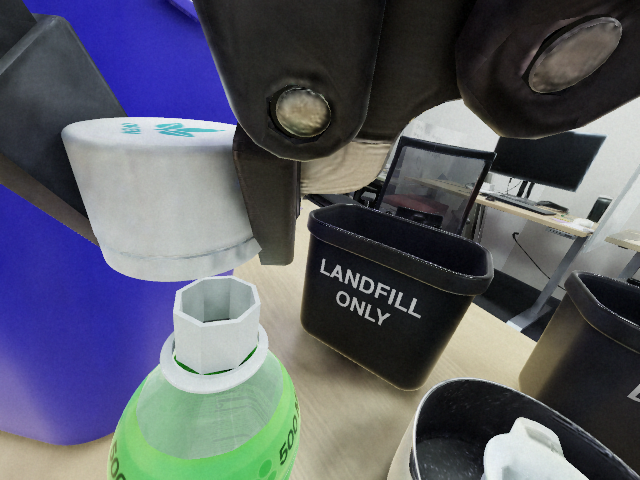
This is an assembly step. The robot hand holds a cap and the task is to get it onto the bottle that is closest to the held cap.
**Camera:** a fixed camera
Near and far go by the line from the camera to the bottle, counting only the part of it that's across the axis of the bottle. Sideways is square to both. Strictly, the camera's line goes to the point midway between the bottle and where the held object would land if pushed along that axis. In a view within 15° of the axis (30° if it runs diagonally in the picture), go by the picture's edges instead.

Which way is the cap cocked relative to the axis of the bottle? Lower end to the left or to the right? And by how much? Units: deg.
Right, 6°

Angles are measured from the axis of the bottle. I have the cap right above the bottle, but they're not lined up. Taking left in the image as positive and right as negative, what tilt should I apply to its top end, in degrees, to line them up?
-6°

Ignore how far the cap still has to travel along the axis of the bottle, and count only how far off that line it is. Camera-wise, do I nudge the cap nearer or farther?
farther

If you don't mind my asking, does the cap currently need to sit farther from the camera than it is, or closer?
farther

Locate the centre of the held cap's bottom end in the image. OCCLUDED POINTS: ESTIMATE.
(195, 237)

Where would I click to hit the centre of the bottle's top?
(219, 297)

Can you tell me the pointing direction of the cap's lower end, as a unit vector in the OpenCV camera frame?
[-0.10, 0.86, 0.49]

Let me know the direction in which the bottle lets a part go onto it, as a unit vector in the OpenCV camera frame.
[-0.17, 0.90, 0.39]

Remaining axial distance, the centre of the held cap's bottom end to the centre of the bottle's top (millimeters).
25 mm

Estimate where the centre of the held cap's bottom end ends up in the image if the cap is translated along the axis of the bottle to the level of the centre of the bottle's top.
(196, 330)

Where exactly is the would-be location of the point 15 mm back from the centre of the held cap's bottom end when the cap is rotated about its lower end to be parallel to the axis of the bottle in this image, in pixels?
(193, 163)
